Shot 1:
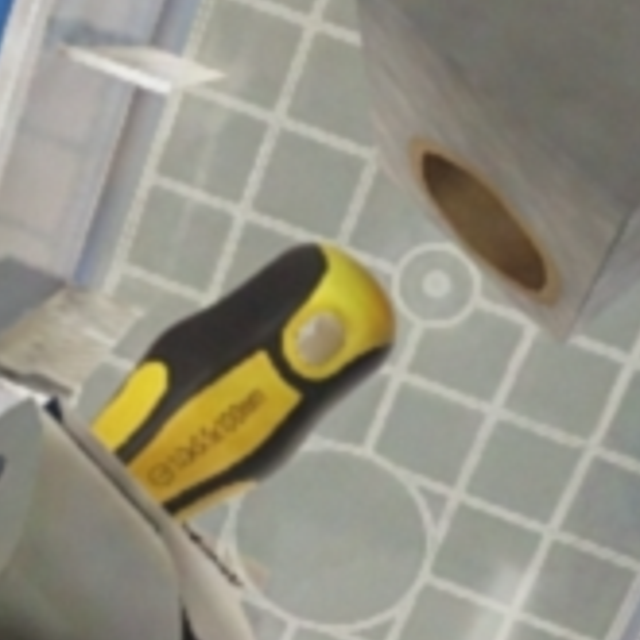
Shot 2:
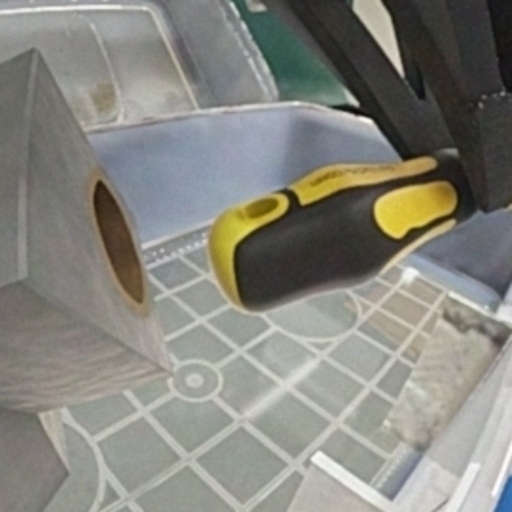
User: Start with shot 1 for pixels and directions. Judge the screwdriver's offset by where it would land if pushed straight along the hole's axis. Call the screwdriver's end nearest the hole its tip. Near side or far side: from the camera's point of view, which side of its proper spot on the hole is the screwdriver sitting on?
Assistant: Far side
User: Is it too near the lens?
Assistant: No
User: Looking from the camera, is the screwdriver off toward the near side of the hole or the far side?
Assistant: Far side
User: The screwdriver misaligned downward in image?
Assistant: No
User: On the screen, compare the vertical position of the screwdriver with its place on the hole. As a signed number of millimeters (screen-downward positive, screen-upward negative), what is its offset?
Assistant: -4.4 mm
